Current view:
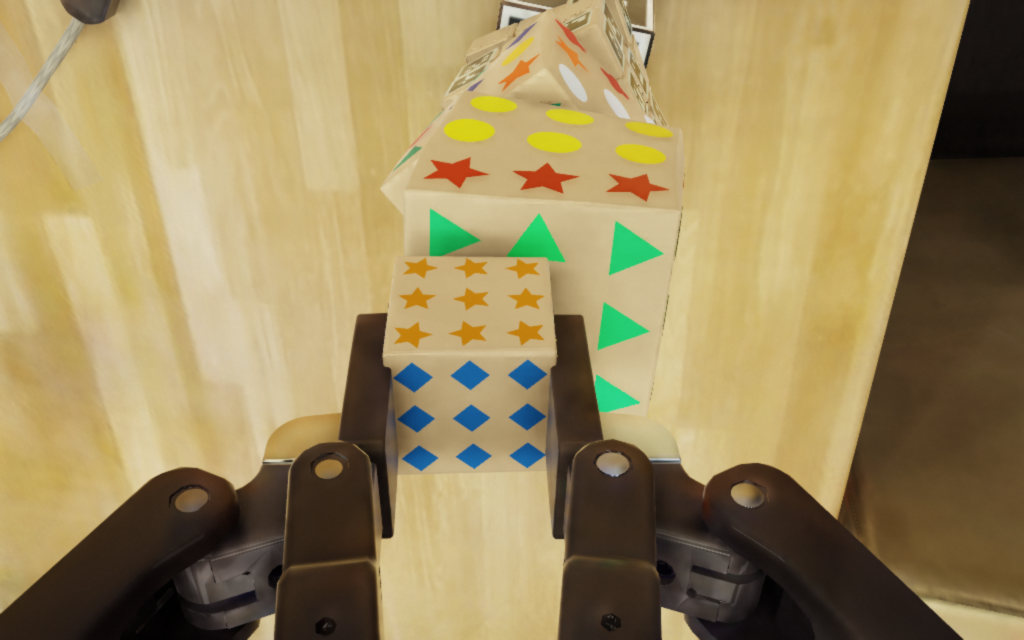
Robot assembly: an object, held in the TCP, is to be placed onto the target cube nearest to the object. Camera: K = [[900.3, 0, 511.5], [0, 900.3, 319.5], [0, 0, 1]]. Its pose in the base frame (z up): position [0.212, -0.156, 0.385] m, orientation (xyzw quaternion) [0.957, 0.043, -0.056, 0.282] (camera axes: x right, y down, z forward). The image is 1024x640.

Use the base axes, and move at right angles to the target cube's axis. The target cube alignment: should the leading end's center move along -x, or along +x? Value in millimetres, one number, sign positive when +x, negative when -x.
11.5

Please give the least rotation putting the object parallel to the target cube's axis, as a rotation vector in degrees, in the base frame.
[-4, -10, 0]

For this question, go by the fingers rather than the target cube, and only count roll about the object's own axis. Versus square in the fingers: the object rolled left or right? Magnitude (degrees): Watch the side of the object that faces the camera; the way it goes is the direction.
0°

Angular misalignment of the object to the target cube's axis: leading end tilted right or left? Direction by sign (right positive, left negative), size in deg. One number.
-10

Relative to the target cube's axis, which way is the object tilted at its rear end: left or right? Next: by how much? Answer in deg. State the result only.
10° right

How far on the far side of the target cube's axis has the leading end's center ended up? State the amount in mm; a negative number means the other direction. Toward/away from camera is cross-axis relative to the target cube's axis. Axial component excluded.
-1.6

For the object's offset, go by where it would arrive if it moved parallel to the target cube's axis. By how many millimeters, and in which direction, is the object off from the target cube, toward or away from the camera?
1.6 mm toward the camera

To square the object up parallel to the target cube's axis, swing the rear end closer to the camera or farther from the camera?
closer

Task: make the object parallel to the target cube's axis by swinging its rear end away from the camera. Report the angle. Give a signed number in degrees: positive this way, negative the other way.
-3

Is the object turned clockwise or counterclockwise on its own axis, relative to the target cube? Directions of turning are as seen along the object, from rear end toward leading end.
counterclockwise

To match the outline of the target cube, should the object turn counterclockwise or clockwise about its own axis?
clockwise

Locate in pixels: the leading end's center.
(472, 315)

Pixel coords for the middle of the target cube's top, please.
(530, 319)

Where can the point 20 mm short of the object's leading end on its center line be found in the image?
(471, 379)

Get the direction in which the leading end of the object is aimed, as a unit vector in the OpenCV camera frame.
[-0.03, -0.61, 0.79]

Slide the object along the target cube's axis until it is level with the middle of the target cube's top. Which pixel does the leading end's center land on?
(477, 299)

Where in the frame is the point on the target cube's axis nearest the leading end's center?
(527, 336)
